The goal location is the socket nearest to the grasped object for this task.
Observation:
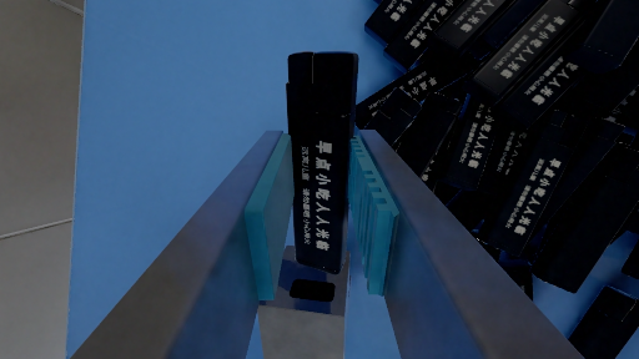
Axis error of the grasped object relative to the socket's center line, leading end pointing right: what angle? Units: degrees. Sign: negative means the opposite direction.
-1

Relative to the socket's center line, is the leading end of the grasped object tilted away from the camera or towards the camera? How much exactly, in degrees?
away, 6°

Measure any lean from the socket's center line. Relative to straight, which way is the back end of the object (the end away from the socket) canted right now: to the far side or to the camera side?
Camera side

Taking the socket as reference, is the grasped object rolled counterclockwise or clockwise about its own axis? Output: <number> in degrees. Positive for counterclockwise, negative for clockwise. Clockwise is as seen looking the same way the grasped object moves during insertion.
-13

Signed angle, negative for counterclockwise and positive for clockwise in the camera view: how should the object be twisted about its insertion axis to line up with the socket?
-13°

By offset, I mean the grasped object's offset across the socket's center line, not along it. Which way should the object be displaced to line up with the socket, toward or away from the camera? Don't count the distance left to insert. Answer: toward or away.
away

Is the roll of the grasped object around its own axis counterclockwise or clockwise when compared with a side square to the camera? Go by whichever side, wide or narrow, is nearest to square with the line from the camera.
clockwise

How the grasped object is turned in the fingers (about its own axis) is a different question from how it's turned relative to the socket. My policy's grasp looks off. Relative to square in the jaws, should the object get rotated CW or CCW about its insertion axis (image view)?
CCW
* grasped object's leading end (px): [320, 260]
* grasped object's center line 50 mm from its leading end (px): [320, 148]
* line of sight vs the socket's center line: 45°
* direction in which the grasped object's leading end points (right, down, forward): [0.00, 0.90, 0.44]
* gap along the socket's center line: 22 mm
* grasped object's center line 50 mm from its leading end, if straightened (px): [318, 144]
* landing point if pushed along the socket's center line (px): [321, 300]
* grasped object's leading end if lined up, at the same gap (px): [311, 251]
